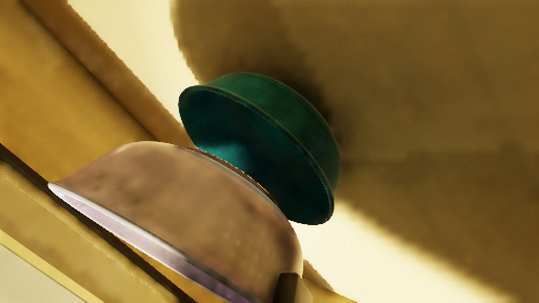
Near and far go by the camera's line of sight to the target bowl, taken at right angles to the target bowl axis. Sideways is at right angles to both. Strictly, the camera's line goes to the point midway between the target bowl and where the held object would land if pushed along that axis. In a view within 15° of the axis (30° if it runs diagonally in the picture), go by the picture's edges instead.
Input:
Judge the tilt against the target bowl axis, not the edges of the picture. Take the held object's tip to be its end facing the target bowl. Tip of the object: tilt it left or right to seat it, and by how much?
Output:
Right by 7.9°
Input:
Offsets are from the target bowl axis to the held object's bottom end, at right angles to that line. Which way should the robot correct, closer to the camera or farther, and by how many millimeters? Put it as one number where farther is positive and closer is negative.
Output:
+27.2 mm
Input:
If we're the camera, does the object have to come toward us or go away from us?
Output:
away from us
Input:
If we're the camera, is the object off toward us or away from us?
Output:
toward us
